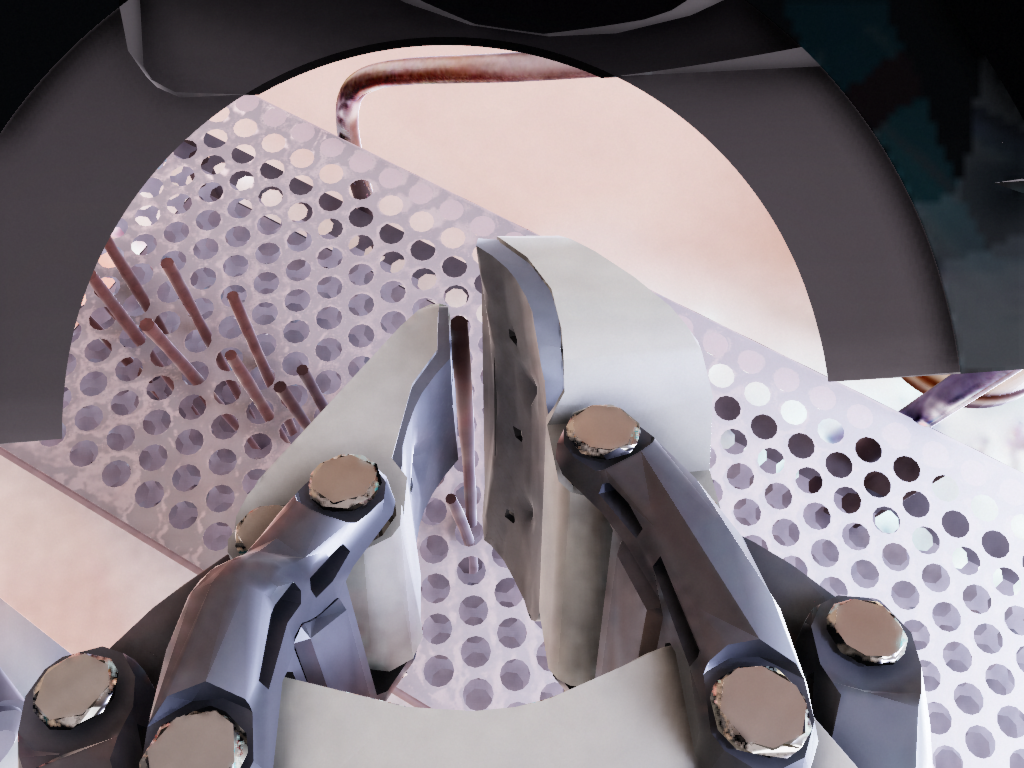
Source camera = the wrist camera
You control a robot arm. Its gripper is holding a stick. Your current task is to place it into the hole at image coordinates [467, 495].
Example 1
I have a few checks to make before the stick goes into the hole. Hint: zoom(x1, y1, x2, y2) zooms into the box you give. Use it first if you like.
zoom(420, 460, 560, 600)
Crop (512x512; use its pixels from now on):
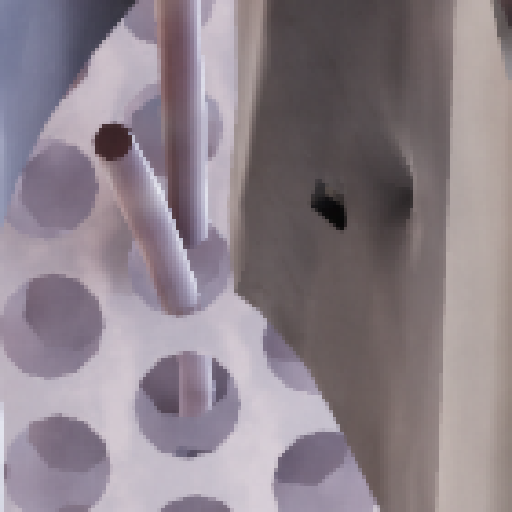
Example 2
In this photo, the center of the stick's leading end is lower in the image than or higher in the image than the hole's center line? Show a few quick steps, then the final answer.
Lower end at (188, 227), hole at (172, 128)
Gap along the axis ≈ 4.1 mm
Pushed straight in, it lands at (188, 240)
Its miss has a component of 111.8 px toward the bottom of the picture
Scale that way ≈ 12.57 px/mm
Offset = 111.8 / 12.57 = 8.9 mm
=> Lower
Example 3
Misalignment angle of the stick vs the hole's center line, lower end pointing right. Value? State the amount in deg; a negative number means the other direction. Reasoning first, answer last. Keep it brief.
Lower end at (188, 227)
30 mm back along its center line: (181, 113)
If it were straight, that would be at (184, 116)
The difference has a component of 2.8 px left
At about 14.91 px/mm, that's 2.8 / 14.91 = 0.2 mm
Its tail end leans asin(0.2 / 30) = 0° that way
=> 0
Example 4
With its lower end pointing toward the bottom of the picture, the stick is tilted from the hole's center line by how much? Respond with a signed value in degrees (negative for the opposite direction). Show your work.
Lower end at (188, 227)
30 mm back along its center line: (181, 113)
If it were straight, that would be at (184, 116)
The difference has a component of 3.0 px toward the top of the picture
At about 14.42 px/mm, that's 3.0 / 14.42 = 0.2 mm
Its tail end leans asin(0.2 / 30) = 0° that way
=> 0
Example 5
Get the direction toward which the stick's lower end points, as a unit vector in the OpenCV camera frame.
[-0.03, 0.40, 0.91]
